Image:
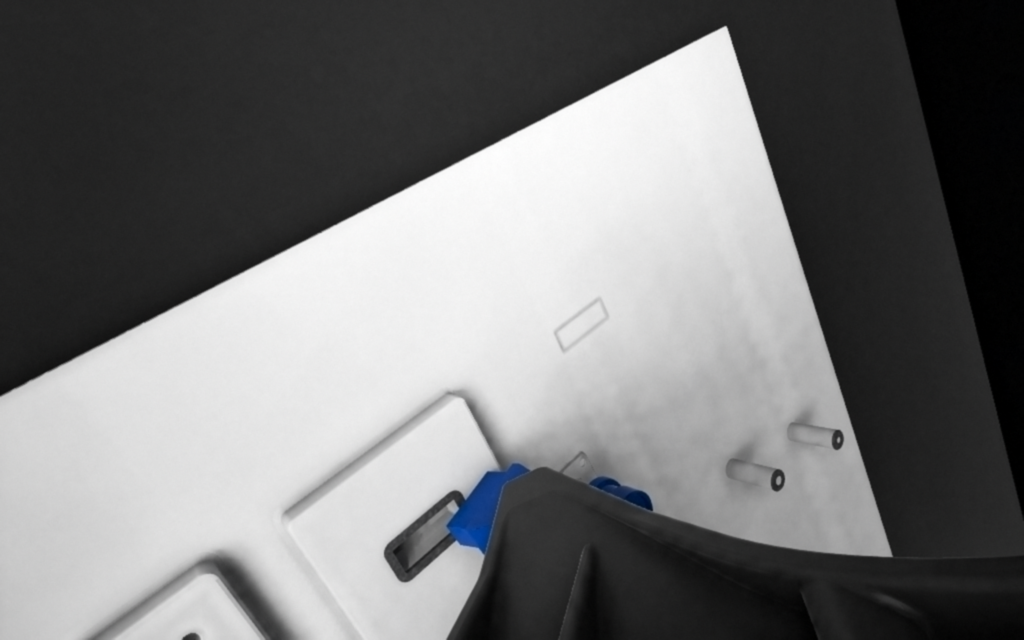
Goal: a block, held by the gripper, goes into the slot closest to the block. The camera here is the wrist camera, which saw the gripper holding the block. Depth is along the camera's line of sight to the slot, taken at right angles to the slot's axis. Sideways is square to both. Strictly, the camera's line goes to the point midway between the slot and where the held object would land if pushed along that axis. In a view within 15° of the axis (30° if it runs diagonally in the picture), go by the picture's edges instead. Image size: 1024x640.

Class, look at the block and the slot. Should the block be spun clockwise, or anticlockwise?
clockwise

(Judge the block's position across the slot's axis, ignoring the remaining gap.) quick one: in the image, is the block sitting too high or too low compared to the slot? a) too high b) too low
a

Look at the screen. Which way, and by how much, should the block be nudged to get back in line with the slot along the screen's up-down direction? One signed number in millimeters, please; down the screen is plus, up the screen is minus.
+11.1 mm

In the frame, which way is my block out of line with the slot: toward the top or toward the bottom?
top

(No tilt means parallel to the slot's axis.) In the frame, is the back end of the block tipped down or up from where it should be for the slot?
up

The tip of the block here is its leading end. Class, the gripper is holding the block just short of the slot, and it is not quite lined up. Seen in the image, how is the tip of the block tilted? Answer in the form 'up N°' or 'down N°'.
down 15°

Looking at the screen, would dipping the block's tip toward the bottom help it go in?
No

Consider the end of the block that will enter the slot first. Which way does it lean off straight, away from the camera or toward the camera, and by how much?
Toward the camera, 2°

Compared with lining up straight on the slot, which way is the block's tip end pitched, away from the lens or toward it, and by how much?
Toward the lens, 2°

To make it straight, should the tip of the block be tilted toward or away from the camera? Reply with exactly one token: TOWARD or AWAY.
AWAY

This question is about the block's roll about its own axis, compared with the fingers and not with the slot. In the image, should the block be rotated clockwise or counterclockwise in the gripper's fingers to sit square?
counterclockwise

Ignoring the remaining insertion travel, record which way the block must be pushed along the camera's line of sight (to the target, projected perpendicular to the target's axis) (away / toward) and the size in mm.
Toward, 5.0 mm
